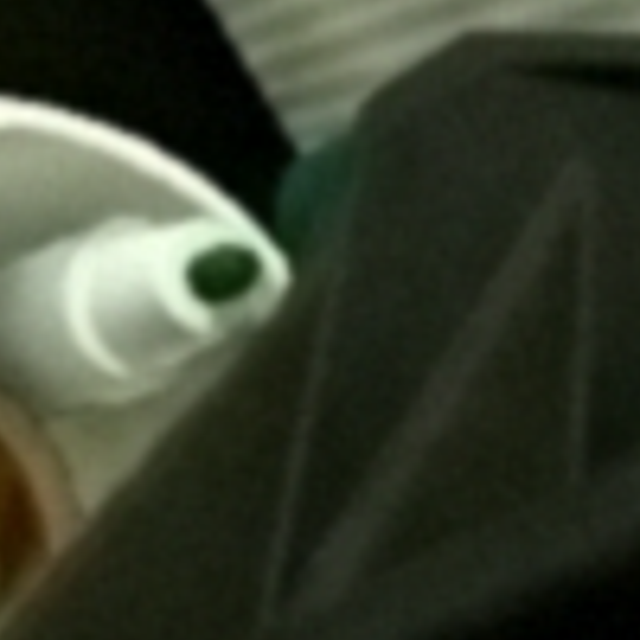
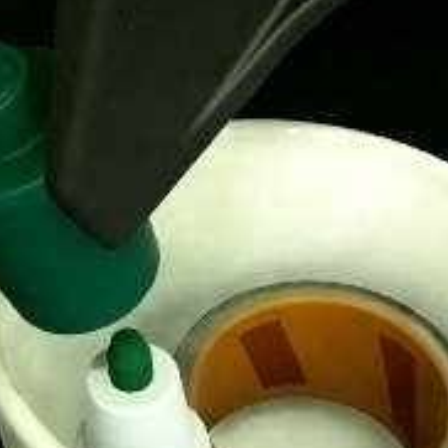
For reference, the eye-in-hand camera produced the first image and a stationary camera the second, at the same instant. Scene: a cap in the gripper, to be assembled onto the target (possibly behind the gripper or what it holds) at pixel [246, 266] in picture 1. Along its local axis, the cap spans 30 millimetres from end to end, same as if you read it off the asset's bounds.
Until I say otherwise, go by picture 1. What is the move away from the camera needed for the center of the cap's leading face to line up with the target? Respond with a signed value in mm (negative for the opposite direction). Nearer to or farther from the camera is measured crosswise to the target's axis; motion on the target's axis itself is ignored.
-4.3
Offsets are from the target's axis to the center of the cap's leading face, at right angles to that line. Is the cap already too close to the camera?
No
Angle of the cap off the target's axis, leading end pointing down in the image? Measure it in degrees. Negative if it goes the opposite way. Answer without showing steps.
10
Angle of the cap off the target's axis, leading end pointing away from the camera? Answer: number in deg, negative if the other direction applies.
-18
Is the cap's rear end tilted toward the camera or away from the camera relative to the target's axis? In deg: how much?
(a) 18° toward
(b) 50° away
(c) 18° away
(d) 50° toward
c
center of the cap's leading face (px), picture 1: (345, 243)
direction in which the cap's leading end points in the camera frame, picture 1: [-0.75, 0.34, 0.57]
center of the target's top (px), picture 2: (127, 336)
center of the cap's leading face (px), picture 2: (85, 271)
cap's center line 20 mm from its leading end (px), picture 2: (17, 153)
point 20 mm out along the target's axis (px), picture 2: (124, 199)
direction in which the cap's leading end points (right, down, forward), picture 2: [0.16, 0.49, 0.86]
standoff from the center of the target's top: 10.6 mm
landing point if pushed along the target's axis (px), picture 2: (89, 340)
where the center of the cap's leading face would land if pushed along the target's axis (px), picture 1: (287, 253)
